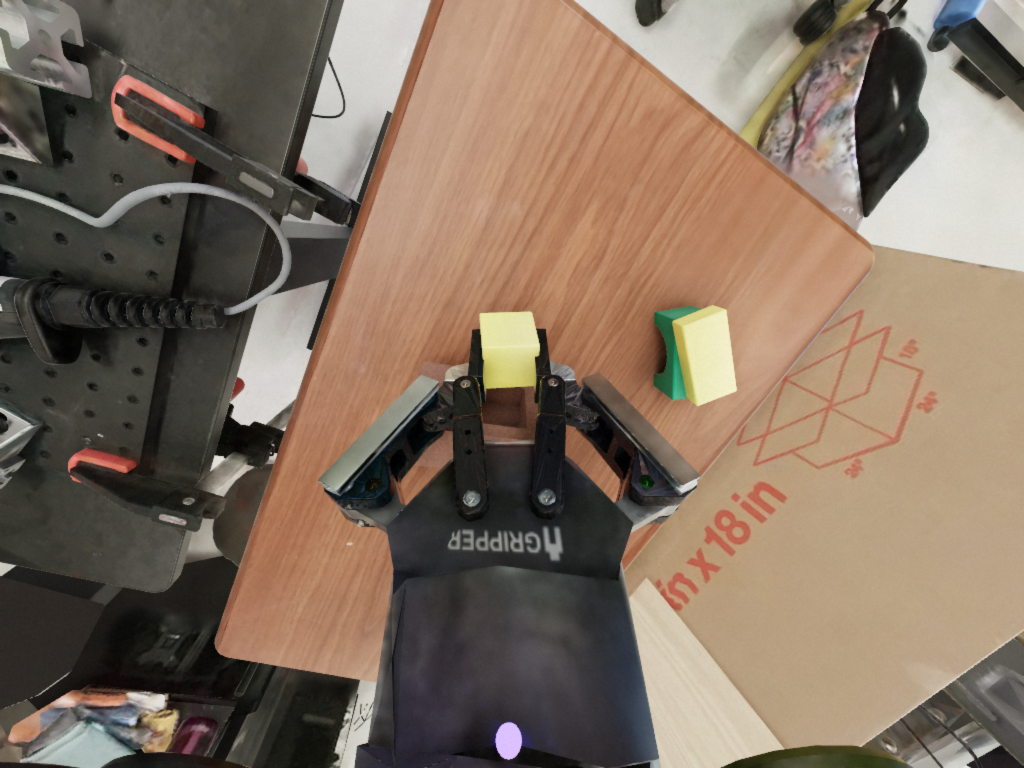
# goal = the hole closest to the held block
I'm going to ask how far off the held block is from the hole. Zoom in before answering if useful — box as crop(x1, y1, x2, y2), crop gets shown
crop(420, 280, 590, 450)
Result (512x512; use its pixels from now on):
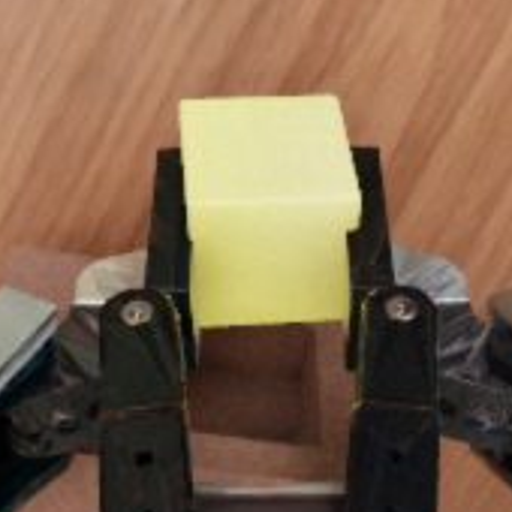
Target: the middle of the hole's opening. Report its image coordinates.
(242, 374)
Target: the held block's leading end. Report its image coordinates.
(265, 269)
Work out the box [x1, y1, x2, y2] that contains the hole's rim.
[158, 305, 322, 449]
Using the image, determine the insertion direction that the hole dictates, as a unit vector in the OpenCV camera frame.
[-0.23, 0.70, 0.68]
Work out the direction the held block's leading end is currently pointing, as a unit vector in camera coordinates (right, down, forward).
[-0.03, 0.69, 0.72]
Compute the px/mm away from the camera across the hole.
3.6
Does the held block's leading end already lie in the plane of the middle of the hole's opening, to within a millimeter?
No
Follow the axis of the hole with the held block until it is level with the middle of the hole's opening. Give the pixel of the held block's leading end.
(241, 348)
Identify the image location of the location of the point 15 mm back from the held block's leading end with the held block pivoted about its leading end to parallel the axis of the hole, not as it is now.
(283, 208)
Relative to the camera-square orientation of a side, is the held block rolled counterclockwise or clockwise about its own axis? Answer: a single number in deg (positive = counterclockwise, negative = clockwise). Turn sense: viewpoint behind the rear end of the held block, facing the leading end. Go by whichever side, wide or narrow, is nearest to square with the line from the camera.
6
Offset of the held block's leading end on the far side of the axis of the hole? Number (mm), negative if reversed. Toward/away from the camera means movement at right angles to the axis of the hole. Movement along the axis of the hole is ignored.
7
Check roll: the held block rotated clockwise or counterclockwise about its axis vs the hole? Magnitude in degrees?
5° counterclockwise
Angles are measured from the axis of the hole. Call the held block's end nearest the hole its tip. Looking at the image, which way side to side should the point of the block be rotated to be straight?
Left
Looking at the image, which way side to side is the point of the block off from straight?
Right
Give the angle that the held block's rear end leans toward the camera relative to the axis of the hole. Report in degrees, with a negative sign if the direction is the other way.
4
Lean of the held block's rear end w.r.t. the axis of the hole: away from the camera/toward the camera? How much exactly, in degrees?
4° toward
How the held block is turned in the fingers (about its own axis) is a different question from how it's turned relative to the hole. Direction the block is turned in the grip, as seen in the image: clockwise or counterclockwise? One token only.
counterclockwise
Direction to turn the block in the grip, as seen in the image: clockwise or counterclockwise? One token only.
clockwise
